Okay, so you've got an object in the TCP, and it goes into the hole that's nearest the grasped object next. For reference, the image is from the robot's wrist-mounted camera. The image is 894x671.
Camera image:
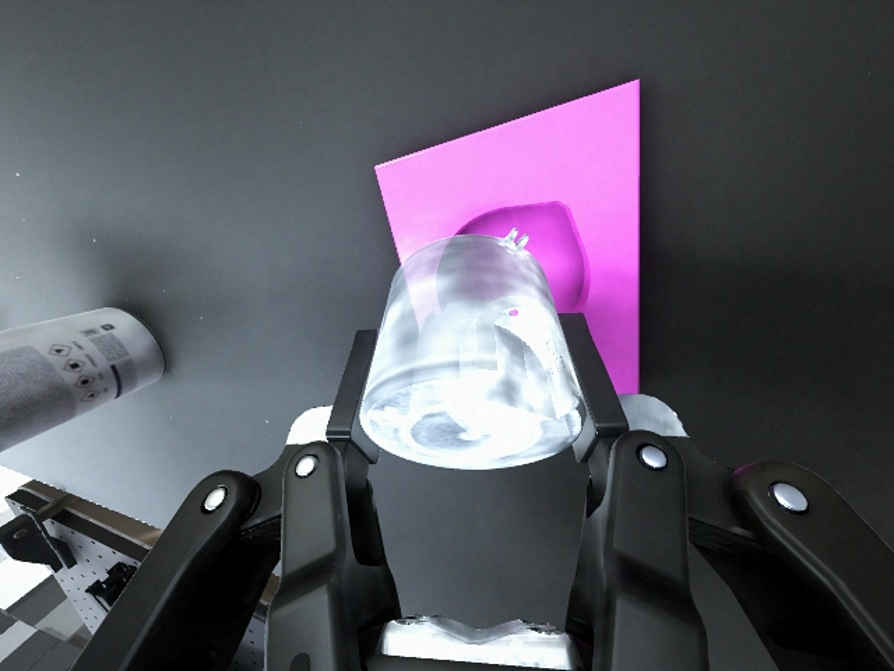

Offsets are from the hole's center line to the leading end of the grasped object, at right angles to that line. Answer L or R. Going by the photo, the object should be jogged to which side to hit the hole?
R
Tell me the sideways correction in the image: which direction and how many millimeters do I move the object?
Right, 14.5 mm
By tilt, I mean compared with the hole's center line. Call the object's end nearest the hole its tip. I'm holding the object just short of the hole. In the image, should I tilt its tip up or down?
Down
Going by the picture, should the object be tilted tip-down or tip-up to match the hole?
tip-down
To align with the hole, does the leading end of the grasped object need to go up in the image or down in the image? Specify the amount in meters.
up, 0.0044 m
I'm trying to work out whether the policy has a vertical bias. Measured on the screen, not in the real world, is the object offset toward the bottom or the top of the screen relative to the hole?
Bottom
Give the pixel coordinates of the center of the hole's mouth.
(512, 283)
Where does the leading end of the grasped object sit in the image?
(471, 302)
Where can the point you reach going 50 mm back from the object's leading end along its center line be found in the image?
(475, 431)
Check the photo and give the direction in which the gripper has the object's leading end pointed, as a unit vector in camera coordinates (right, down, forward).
[0.03, -0.75, 0.66]
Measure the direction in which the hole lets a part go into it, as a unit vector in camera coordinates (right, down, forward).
[0.22, -0.37, 0.90]
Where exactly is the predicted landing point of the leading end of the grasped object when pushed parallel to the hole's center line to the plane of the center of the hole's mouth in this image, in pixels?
(476, 292)
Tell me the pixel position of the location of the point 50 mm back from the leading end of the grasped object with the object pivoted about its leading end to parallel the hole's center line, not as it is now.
(437, 363)
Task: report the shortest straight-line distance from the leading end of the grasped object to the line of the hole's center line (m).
0.0151 m
